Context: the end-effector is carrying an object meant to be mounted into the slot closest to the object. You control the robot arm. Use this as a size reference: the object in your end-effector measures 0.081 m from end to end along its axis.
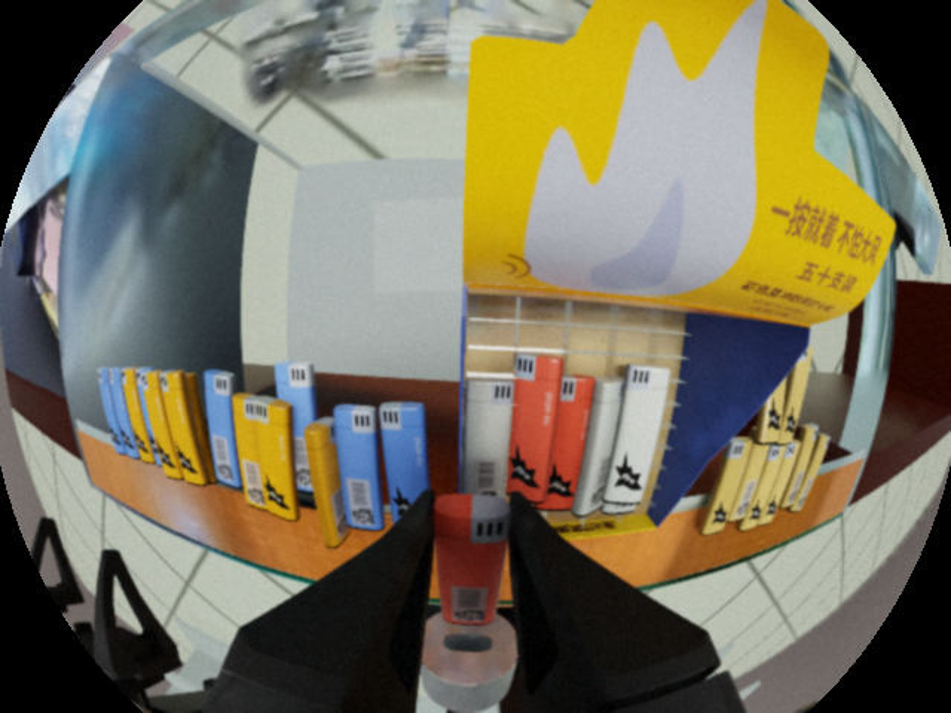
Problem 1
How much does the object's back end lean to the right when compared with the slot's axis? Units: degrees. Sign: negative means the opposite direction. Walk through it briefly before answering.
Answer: Leading end at (468, 615)
50 mm back along its center line: (470, 560)
If it were straight, that would be at (471, 542)
The difference has a component of 0.4 px to the left
At about 2.66 px/mm, that's 0.4 / 2.66 = 0.2 mm
Its back end leans asin(0.2 / 50) = 0° that way
Answer: 0
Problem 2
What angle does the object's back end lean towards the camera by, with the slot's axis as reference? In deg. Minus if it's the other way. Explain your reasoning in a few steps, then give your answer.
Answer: Leading end at (468, 615)
50 mm back along its center line: (470, 560)
If it were straight, that would be at (471, 542)
The difference has a component of 16.1 px nearer to the camera
At about 1.72 px/mm, that's 16.1 / 1.72 = 9.4 mm
Its back end leans asin(9.4 / 50) = 11° that way, so its leading end points further from the camera
Answer: 11
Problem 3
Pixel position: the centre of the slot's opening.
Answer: (467, 642)
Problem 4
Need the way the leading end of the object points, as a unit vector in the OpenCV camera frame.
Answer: [-0.03, 0.94, 0.35]
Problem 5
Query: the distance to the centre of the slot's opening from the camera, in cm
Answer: 19.9 cm
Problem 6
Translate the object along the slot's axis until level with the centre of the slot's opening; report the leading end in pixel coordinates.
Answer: (467, 644)
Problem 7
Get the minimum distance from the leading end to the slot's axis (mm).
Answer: 1.0
